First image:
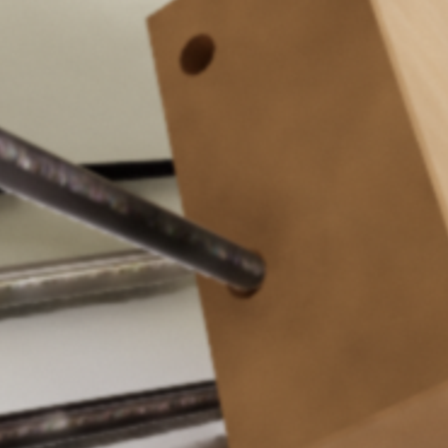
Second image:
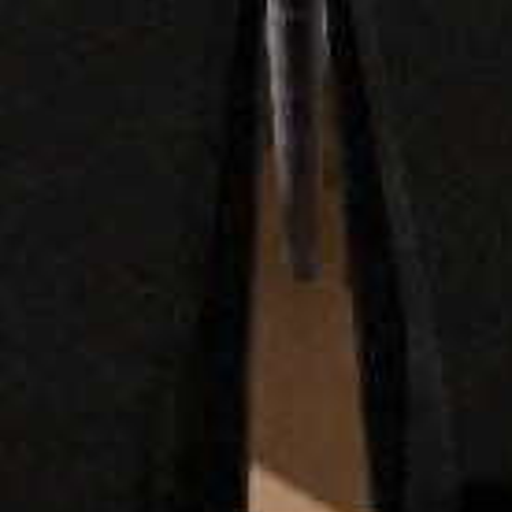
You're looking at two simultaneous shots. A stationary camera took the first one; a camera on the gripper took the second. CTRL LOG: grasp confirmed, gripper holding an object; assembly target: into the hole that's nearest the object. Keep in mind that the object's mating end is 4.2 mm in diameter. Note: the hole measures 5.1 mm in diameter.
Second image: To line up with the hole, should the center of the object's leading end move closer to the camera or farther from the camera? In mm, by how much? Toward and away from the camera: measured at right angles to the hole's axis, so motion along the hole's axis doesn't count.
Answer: Farther, 2.7 mm

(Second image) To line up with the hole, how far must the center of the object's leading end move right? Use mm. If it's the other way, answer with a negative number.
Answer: 6.2

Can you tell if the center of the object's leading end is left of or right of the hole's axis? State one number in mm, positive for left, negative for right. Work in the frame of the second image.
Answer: 6.2
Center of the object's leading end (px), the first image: [257, 275]
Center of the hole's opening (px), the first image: [245, 273]
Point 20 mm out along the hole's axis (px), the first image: [112, 213]
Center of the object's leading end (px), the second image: [302, 270]
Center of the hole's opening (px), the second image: [364, 271]
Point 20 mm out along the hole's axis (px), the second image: [370, 194]
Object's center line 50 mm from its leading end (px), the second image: [297, 50]
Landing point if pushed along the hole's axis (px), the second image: [302, 292]
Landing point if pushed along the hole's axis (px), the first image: [295, 292]
